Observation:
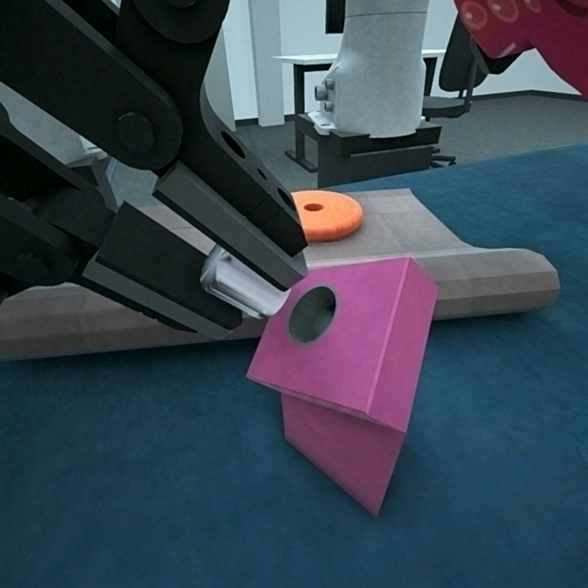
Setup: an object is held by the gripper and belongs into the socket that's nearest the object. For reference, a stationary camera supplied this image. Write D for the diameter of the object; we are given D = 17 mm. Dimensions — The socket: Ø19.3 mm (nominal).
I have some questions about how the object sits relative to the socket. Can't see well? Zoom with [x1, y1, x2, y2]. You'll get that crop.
[210, 190, 420, 400]
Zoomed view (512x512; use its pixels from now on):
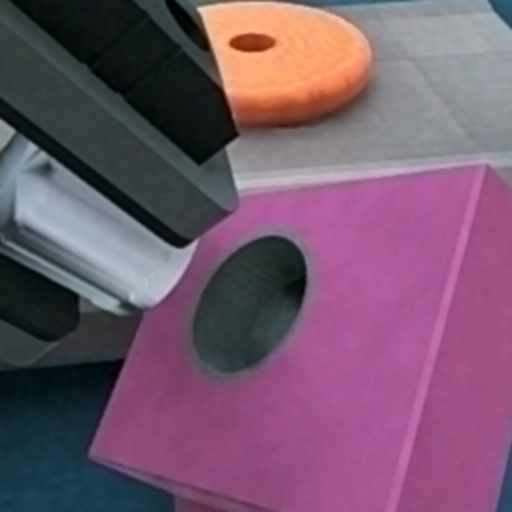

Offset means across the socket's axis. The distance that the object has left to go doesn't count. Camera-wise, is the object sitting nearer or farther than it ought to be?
nearer

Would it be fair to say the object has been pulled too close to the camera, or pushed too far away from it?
pulled

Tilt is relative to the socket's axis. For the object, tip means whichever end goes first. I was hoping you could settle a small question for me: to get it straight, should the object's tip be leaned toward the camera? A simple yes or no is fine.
Yes

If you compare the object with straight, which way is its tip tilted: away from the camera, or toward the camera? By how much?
Away from the camera, 3 degrees

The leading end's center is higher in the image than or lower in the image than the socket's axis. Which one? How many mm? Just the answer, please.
0.9 mm lower

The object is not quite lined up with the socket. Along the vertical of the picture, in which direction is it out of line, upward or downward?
Downward

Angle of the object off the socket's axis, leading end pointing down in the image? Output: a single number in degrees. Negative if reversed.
-3

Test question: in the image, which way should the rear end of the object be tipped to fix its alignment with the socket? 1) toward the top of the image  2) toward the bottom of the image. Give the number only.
1
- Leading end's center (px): (148, 246)
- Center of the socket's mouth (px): (246, 302)
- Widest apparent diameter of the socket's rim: 152 px
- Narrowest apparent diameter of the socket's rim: 93 px
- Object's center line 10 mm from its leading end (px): (79, 207)
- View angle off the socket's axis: 52°
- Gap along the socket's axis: 17.3 mm
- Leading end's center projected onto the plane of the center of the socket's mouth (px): (248, 311)
